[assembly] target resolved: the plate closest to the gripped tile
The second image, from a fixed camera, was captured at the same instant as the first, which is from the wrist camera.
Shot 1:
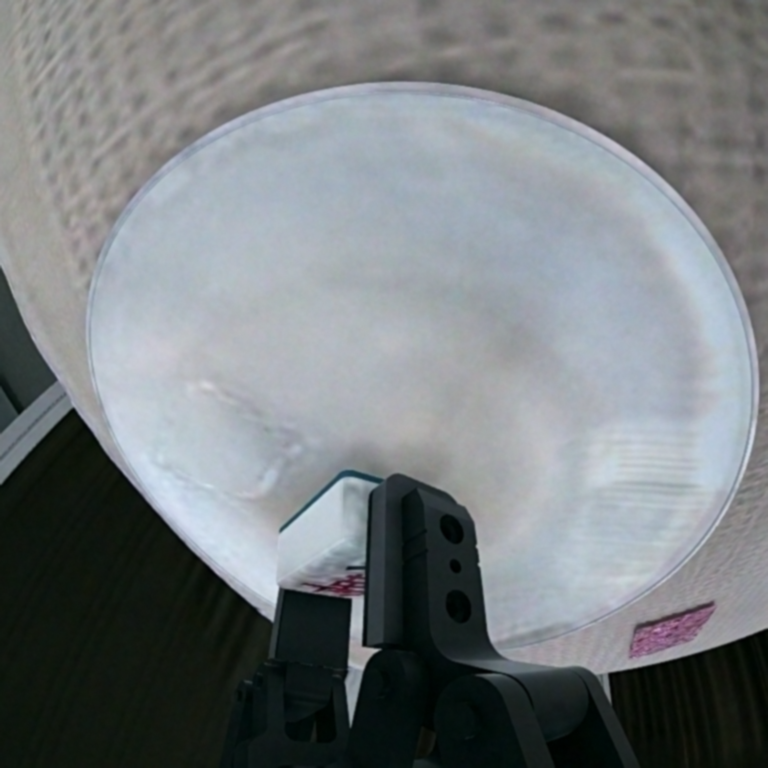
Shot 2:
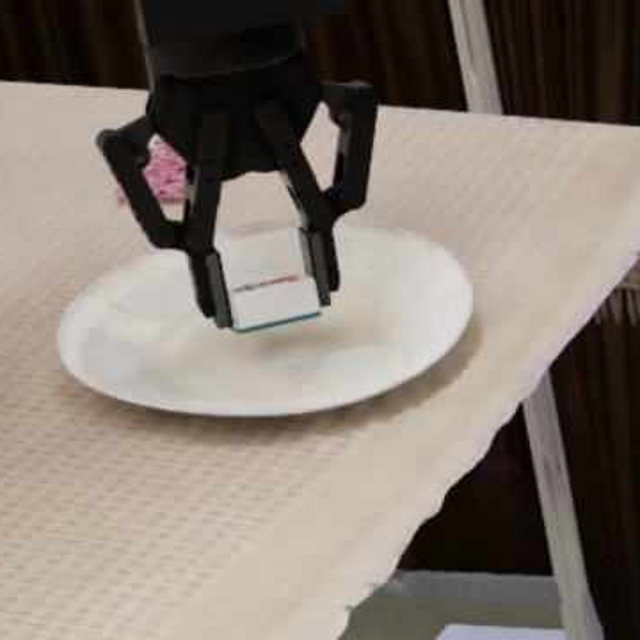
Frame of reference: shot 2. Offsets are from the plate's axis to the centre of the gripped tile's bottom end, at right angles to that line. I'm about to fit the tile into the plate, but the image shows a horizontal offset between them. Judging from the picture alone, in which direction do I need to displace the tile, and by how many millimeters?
Left, 1.9 mm.
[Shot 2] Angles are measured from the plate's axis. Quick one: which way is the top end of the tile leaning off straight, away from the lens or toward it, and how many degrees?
Away from the lens, 17°
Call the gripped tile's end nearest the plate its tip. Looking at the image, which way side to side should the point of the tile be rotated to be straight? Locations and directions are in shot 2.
Left
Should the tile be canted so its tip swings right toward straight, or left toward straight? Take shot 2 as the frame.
Left
